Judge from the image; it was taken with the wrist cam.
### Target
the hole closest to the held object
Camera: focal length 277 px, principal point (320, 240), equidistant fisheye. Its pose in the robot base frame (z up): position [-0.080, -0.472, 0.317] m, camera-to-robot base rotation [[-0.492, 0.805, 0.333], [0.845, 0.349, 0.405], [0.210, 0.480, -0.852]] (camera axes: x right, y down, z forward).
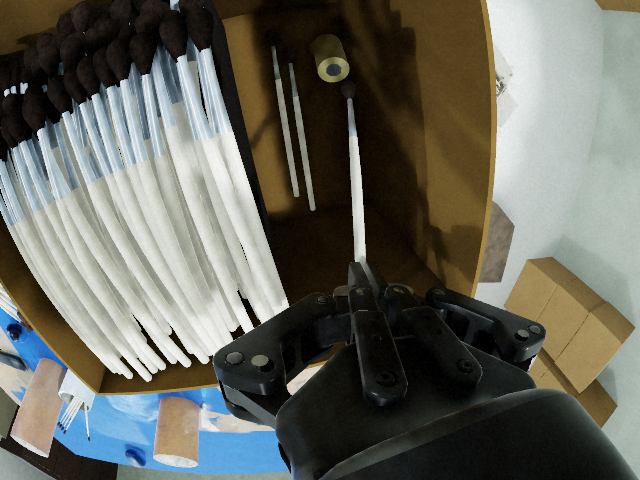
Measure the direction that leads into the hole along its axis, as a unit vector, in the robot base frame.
[-0.57, -0.26, -0.78]
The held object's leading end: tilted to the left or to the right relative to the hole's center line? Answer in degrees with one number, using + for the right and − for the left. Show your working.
Leading end at (348, 82)
50 mm back along its center line: (352, 129)
If it were straight, that would be at (359, 122)
The difference has a component of 8.7 px to the left
At about 1.36 px/mm, that's 8.7 / 1.36 = 6.4 mm
Its rear end leans asin(6.4 / 50) = 7° that way, so its leading end points to the right
Answer: 7
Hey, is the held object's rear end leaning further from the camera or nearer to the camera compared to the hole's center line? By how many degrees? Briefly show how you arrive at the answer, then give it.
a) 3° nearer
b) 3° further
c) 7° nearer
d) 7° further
Leading end at (348, 82)
50 mm back along its center line: (352, 129)
If it were straight, that would be at (359, 122)
The difference has a component of 6.1 px further from the camera
At about 0.94 px/mm, that's 6.1 / 0.94 = 6.5 mm
Its rear end leans asin(6.5 / 50) = 7° that way, so its leading end points nearer to the camera
Answer: d
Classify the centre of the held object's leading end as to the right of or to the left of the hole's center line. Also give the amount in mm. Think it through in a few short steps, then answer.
Leading end at (348, 82), hole at (333, 70)
Gap along the axis ≈ 23.8 mm
Pushed straight in, it lands at (343, 68)
Its miss has a component of 10.0 px to the right
Scale that way ≈ 1.12 px/mm
Offset = 10.0 / 1.12 = 8.9 mm
Answer: 8.9 mm right
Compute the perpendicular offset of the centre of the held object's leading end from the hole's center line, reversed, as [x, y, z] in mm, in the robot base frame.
[5.9, -6.4, -2.2]
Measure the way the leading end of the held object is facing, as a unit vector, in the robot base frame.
[-0.70, -0.26, -0.66]
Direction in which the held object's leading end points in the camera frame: [-0.01, -0.97, 0.22]
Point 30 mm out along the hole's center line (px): (338, 89)
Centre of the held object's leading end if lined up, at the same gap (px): (337, 84)
